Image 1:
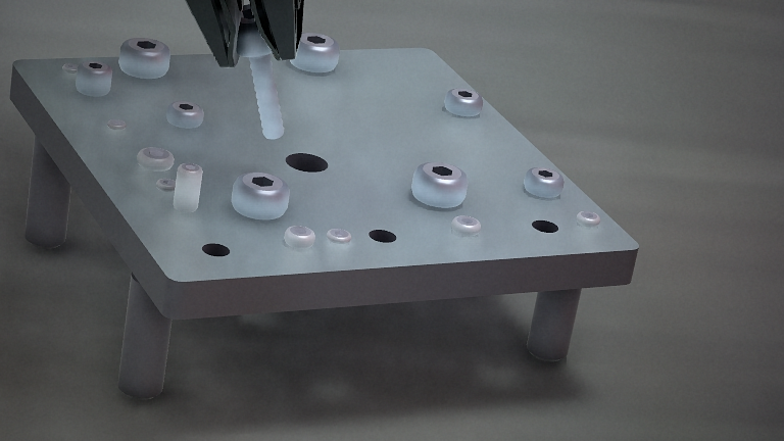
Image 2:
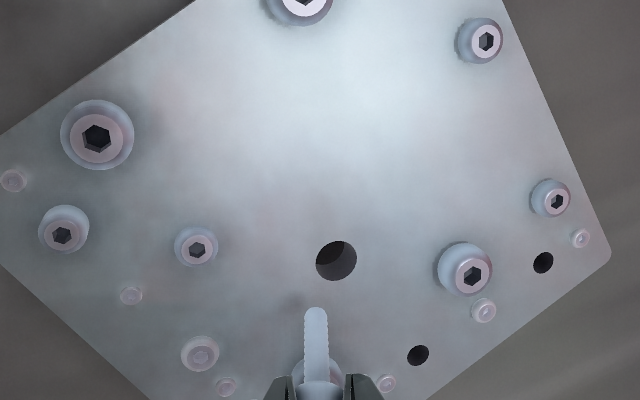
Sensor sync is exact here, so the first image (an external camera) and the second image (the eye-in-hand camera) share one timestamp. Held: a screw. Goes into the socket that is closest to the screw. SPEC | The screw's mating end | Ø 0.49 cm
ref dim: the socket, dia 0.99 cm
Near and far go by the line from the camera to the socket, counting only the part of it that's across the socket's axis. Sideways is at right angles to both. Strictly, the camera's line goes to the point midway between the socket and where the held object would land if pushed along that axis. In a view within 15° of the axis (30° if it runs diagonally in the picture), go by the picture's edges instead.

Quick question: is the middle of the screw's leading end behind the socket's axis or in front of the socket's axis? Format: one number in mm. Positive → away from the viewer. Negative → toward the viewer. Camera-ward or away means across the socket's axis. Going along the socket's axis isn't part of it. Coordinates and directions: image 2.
+3.0
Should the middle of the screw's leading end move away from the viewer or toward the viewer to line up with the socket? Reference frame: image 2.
toward
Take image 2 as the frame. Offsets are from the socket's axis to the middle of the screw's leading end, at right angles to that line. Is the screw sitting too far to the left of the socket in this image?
Yes
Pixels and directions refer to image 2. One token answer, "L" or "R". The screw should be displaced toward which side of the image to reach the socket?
R
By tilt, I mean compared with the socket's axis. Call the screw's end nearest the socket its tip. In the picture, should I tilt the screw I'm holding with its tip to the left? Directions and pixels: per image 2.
Yes
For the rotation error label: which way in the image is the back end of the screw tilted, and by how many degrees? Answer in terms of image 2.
Left, 18°
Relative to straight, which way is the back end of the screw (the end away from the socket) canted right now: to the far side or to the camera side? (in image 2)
Far side
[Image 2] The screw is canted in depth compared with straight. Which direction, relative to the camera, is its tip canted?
Toward the camera
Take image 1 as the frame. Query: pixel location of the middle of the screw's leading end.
(274, 134)
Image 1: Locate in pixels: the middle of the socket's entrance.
(306, 162)
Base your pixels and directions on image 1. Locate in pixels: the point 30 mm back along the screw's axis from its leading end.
(252, 19)
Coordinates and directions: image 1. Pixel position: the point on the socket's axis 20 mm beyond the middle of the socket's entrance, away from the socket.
(319, 83)
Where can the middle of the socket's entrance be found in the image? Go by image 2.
(336, 261)
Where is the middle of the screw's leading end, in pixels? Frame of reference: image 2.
(315, 314)
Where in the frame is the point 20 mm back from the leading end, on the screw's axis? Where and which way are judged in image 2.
(317, 387)
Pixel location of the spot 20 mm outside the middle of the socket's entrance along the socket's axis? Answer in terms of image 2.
(367, 302)
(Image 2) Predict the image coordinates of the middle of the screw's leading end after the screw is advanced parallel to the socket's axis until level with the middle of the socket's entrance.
(305, 295)
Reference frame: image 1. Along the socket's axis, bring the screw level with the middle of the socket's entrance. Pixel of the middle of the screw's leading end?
(268, 169)
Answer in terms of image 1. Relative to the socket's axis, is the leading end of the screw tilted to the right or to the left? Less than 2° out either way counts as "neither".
right
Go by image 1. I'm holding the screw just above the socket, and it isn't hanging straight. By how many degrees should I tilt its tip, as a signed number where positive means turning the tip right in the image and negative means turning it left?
-16°
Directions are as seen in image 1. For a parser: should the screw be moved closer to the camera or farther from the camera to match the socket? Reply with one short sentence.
It should be moved farther from the camera.
